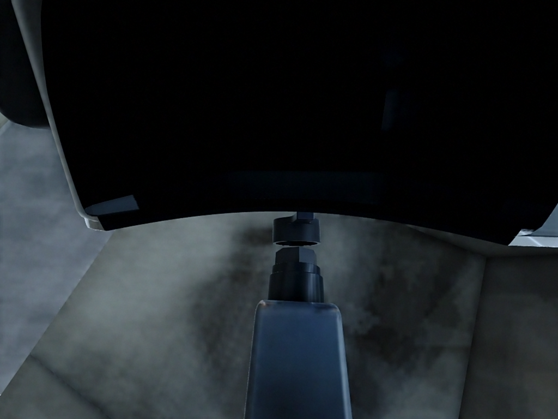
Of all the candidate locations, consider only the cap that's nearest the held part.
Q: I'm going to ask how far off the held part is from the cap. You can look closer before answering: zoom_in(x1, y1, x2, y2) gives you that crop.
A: zoom_in(140, 149, 410, 419)
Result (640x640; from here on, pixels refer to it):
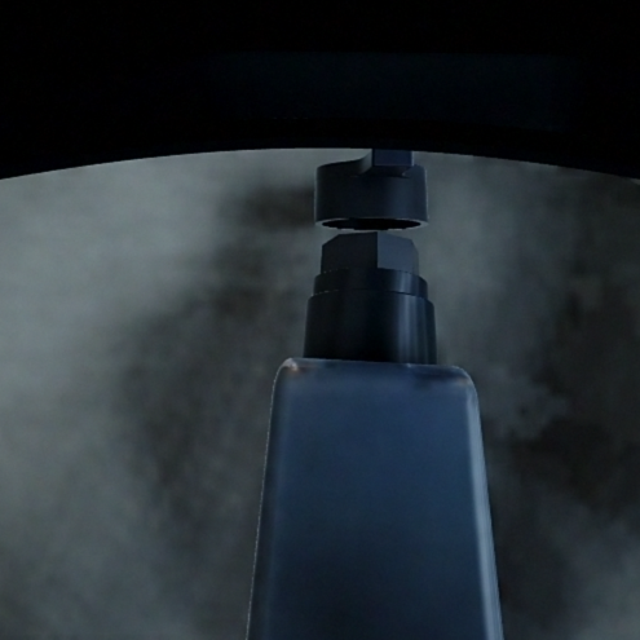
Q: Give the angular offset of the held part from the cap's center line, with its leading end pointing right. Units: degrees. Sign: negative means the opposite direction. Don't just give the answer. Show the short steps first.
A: Leading end at (370, 248)
50 mm back along its center line: (368, 489)
If it were straight, that would be at (373, 473)
The difference has a component of 4.7 px left
At about 4.68 px/mm, that's 4.7 / 4.68 = 1.0 mm
Its tail end leans asin(1.0 / 50) = 1° that way, so its leading end points right
=> 1
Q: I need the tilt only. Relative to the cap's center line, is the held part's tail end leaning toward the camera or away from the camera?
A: Toward
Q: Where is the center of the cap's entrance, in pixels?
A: (371, 224)
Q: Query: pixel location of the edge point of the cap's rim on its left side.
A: (321, 224)
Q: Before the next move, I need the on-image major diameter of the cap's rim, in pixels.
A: 99 px
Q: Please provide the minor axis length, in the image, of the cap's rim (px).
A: 11 px
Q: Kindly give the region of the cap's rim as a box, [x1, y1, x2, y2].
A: [322, 218, 421, 229]
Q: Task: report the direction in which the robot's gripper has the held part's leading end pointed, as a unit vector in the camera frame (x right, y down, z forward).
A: [0.05, -0.85, 0.53]
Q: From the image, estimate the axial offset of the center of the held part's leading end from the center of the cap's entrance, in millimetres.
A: 6.4 mm
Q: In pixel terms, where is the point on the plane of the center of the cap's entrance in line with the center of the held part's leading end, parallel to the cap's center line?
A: (369, 224)
